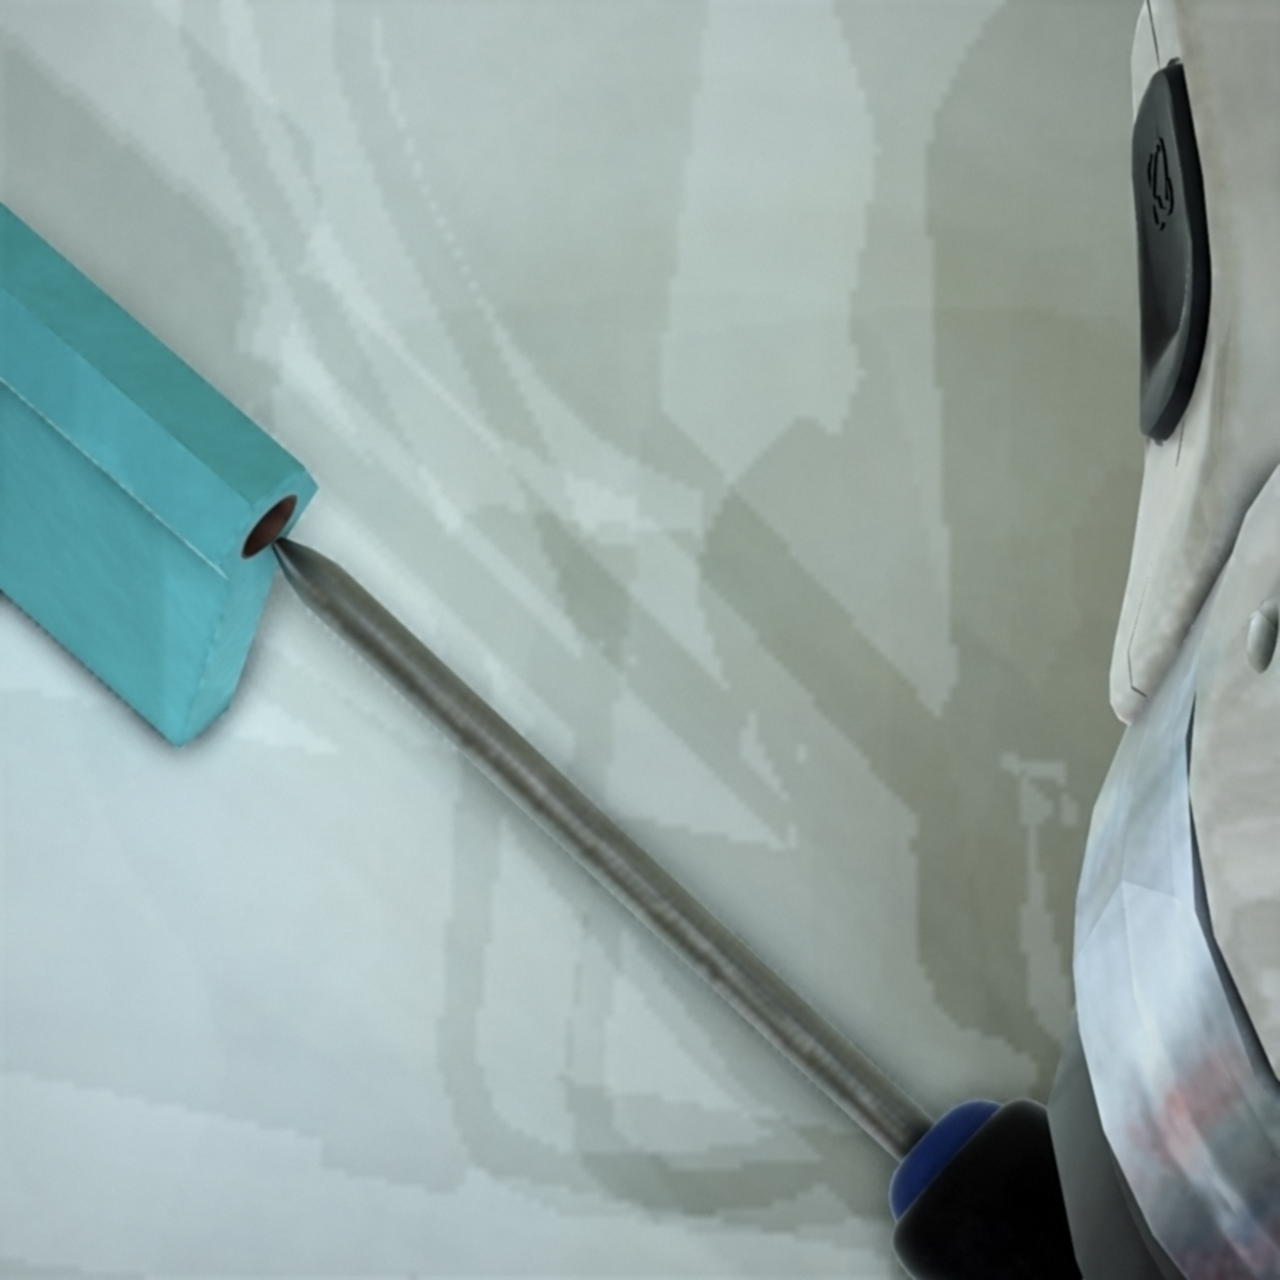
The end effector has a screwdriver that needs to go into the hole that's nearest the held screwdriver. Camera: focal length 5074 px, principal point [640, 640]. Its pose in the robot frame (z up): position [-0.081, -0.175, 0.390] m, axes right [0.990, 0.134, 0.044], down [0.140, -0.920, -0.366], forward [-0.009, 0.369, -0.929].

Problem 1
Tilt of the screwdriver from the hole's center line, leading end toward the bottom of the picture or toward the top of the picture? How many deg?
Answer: Up, 1 degree
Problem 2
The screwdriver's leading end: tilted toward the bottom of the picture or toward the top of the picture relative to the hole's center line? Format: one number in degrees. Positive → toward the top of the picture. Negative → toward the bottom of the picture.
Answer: 1
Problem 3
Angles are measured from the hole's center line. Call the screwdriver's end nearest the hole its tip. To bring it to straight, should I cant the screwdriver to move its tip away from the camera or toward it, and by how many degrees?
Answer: Tip away from the camera, 4°
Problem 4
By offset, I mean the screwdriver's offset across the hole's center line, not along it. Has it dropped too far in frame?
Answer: Yes
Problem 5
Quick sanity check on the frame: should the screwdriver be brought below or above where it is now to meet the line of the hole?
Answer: Above
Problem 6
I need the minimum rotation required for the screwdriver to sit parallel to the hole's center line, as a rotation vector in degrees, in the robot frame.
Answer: [-2, -4, 0]
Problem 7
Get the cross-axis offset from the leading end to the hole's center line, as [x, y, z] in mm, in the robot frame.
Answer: [-0.3, -0.5, 4.9]
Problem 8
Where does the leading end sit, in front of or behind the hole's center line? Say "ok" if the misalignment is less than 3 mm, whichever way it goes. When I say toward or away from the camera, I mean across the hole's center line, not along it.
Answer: Behind
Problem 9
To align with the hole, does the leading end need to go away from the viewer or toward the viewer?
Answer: Toward
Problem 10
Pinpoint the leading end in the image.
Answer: [275, 541]
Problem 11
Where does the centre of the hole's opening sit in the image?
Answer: [269, 526]
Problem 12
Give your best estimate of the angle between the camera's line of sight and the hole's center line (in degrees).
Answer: 74 degrees
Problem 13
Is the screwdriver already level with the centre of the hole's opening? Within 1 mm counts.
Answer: Yes
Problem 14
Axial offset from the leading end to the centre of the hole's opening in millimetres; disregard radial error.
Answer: 0.3 mm
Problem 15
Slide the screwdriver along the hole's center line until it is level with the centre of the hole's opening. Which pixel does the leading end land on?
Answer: [273, 539]
